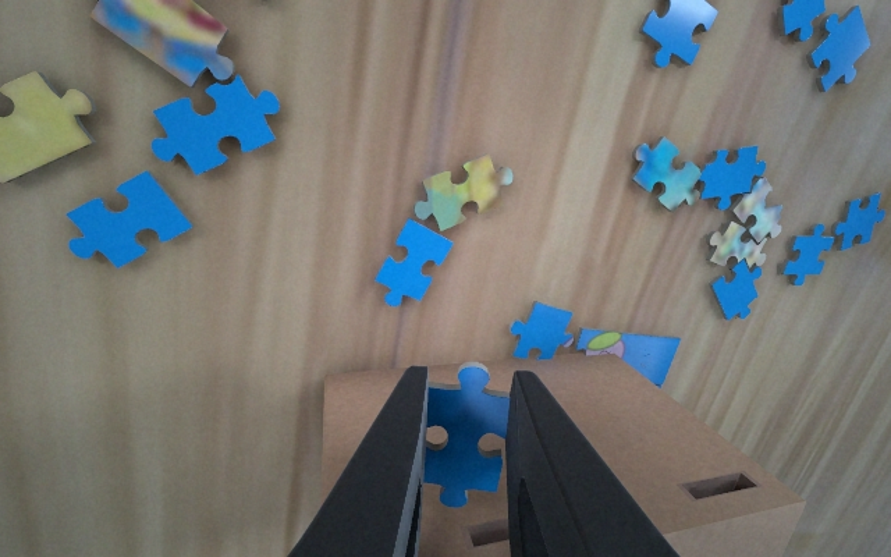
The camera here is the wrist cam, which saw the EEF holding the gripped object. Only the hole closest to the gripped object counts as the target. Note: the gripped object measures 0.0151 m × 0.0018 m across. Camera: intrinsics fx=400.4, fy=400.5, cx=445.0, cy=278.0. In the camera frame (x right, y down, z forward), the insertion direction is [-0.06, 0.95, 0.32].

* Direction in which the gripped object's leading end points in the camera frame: [-0.12, 0.94, 0.32]
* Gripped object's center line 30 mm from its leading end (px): [475, 364]
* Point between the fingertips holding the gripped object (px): [468, 393]
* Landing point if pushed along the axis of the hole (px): [450, 523]
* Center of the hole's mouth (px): [513, 527]
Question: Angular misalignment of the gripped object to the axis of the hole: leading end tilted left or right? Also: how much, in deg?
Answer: Left, 3°
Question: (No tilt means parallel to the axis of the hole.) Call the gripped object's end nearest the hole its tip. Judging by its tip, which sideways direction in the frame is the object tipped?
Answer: Left
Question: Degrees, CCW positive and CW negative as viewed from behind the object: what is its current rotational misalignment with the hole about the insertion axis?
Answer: -18°
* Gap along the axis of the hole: 5 mm
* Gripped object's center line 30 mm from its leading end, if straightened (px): [464, 363]
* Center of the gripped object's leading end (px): [452, 503]
